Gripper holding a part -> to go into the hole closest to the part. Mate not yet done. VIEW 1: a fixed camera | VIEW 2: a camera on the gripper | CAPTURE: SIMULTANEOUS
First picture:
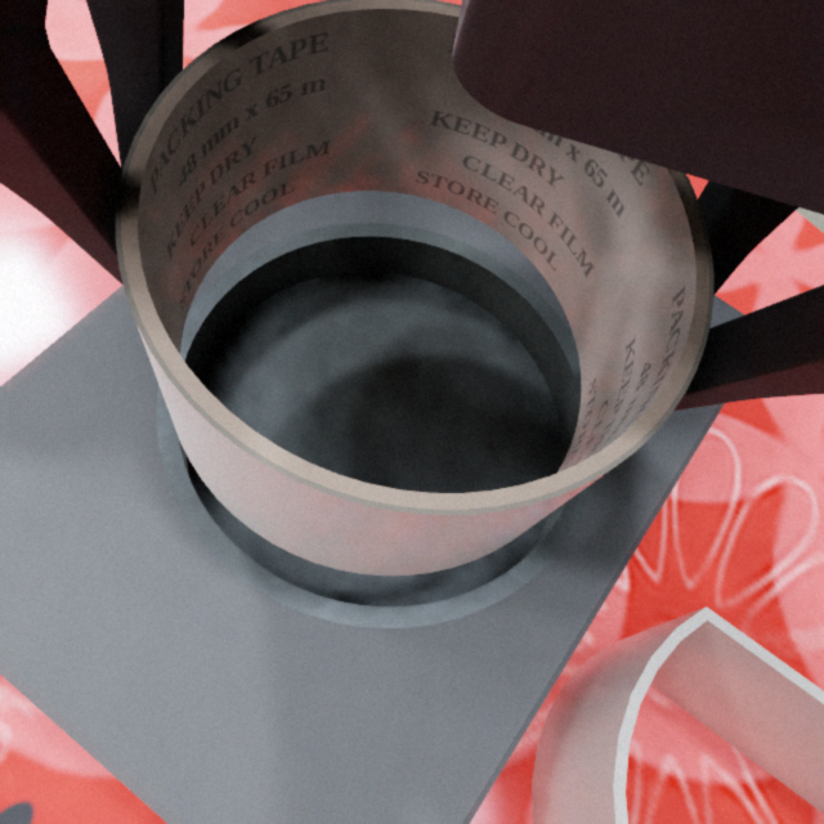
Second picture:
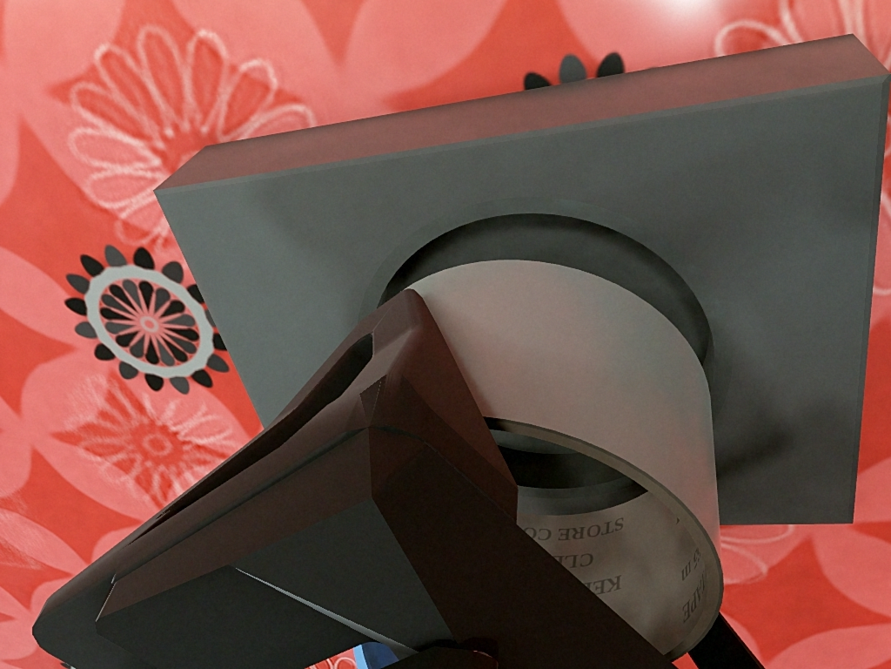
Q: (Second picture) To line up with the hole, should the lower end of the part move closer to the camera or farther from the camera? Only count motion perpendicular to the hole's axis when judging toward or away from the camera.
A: farther
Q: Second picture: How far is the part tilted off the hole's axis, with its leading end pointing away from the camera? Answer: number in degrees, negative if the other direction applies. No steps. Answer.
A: -4
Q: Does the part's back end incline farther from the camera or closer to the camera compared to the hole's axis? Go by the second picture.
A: farther
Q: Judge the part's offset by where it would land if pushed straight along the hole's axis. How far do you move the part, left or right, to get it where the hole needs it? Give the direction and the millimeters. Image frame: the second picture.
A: 1.1 mm right
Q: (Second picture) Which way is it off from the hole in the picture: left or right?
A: Left
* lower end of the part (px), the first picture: [388, 358]
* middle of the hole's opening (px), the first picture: [387, 401]
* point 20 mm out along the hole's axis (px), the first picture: [398, 355]
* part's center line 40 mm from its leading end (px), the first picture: [425, 240]
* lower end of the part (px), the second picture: [525, 408]
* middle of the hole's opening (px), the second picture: [535, 368]
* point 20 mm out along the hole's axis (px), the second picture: [528, 419]
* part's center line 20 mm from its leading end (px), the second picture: [512, 472]
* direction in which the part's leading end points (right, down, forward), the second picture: [0.21, -0.62, 0.76]
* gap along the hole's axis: 17.8 mm
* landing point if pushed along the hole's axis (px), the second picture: [532, 363]
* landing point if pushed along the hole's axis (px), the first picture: [379, 398]
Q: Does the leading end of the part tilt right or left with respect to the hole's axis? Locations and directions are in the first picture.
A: left
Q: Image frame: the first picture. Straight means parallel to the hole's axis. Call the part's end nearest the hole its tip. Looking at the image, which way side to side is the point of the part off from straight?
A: Left
